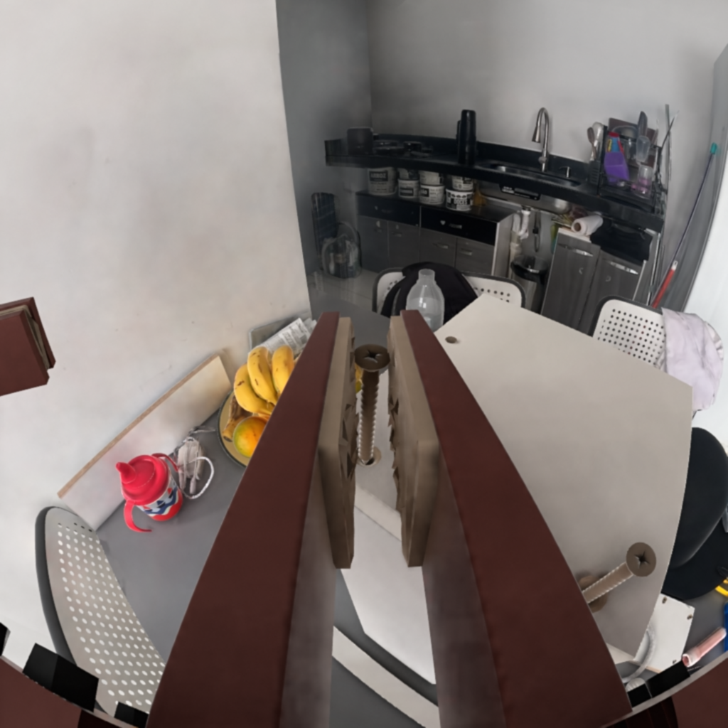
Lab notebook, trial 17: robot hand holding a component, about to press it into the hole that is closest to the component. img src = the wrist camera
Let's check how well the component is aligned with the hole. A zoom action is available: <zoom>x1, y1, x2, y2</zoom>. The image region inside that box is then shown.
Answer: <zoom>270, 370, 420, 520</zoom>
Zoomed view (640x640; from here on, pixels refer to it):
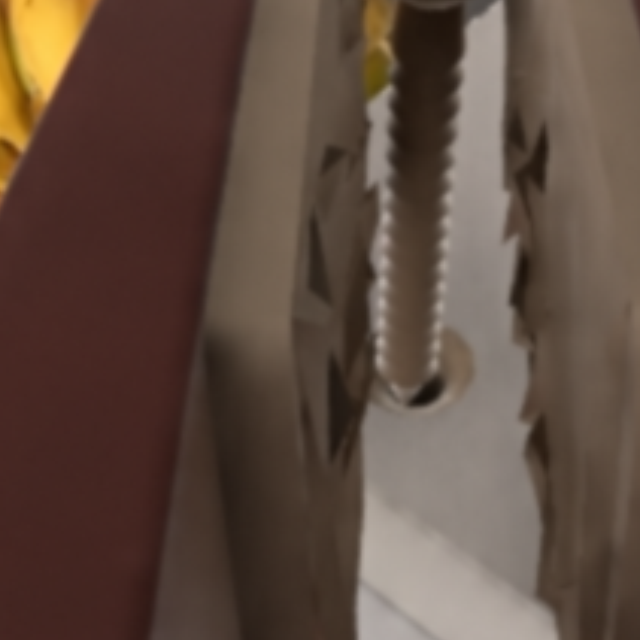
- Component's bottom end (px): (404, 409)
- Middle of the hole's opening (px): (415, 367)
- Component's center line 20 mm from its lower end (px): (418, 191)
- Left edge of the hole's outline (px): (364, 370)
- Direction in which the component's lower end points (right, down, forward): [-0.04, 0.77, 0.64]
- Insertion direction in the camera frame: [0.05, 0.77, 0.64]
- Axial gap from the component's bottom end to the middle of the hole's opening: 2.8 mm
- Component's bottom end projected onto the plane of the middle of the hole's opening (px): (406, 433)
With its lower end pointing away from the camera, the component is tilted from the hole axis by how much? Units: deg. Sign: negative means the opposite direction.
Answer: +1
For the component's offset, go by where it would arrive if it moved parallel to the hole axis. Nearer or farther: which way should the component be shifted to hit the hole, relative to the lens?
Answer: Farther
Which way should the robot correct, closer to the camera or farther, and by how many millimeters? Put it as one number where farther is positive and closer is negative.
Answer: +5.1 mm
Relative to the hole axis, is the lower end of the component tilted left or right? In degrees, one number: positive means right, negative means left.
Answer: -5
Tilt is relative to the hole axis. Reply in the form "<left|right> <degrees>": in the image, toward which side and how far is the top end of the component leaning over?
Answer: right 5
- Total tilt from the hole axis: 5 degrees
